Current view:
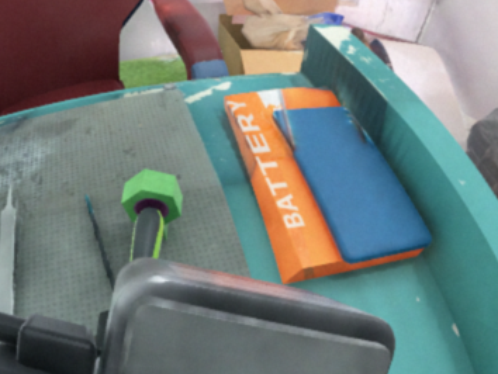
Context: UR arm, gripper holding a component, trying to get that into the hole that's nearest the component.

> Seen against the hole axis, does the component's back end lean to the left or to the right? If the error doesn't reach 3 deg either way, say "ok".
ok

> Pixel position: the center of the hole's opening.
(151, 209)

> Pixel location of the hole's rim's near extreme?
(152, 199)

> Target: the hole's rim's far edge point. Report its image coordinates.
(150, 219)

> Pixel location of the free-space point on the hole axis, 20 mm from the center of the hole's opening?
(148, 235)

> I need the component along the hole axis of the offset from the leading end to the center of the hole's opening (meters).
0.002

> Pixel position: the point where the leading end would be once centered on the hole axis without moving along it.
(151, 212)

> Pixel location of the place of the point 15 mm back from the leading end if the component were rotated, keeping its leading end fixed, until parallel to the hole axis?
(148, 231)

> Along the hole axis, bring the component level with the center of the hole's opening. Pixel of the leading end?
(151, 209)
